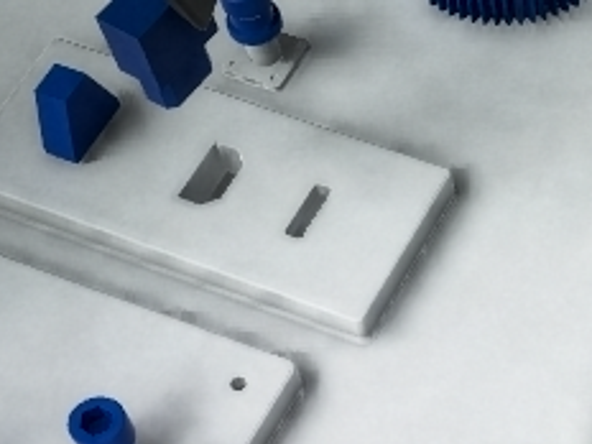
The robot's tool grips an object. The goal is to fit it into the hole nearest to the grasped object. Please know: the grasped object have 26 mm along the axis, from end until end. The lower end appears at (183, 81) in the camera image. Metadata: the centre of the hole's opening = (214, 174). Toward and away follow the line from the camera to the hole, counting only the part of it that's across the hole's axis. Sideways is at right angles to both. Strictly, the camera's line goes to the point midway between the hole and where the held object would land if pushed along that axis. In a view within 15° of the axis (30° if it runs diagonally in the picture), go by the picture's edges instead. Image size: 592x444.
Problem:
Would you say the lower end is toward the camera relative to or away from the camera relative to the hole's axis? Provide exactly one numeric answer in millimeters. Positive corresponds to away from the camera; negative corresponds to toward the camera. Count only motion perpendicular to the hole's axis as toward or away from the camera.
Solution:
1.8
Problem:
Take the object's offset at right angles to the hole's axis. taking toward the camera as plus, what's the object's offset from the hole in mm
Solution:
-1.8 mm
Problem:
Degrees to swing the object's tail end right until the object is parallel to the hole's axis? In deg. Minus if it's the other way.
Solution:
0.3
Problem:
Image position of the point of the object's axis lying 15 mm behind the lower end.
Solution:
(163, 34)
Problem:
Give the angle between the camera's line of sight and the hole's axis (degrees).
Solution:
42.8°
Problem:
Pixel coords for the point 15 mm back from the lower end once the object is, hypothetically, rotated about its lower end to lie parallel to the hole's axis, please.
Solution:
(163, 33)
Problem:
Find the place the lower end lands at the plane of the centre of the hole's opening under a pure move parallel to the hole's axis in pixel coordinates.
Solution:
(218, 167)
